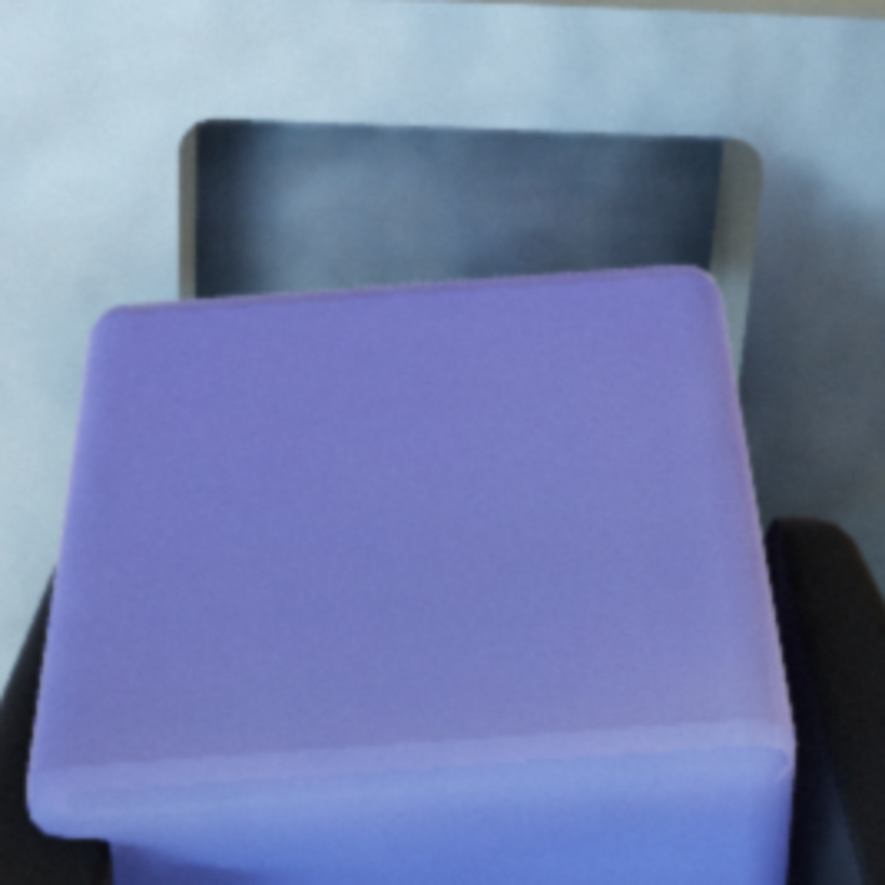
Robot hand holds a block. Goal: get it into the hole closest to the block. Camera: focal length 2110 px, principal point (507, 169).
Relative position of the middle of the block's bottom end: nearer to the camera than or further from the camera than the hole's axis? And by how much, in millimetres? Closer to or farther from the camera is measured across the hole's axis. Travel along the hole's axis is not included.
0.6 mm nearer
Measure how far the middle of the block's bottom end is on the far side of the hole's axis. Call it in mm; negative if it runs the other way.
-0.6
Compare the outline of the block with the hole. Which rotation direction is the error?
Counterclockwise
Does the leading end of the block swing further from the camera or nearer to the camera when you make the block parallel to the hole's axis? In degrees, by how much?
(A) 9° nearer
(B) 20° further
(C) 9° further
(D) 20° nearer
B
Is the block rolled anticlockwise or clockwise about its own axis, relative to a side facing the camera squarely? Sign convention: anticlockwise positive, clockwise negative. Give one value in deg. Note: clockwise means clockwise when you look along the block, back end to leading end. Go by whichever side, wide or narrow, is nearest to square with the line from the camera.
4
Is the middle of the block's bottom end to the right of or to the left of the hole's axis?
Left
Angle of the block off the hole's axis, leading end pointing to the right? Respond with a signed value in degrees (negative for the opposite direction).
1
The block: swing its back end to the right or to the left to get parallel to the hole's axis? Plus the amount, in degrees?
1° right
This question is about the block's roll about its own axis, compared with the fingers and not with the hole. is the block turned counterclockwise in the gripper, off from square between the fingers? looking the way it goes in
yes
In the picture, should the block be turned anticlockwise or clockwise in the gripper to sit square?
clockwise
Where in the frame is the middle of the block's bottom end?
(428, 479)
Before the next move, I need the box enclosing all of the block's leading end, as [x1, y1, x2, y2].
[86, 245, 716, 671]
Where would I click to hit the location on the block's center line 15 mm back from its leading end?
(434, 744)
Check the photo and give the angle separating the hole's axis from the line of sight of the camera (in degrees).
30
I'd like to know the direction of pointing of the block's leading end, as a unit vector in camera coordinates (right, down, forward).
[-0.04, -0.68, 0.73]
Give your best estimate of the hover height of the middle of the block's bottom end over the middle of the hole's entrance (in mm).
8.7
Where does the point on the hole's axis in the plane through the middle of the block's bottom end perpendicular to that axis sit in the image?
(465, 487)
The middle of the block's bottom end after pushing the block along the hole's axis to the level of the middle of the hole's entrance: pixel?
(425, 394)
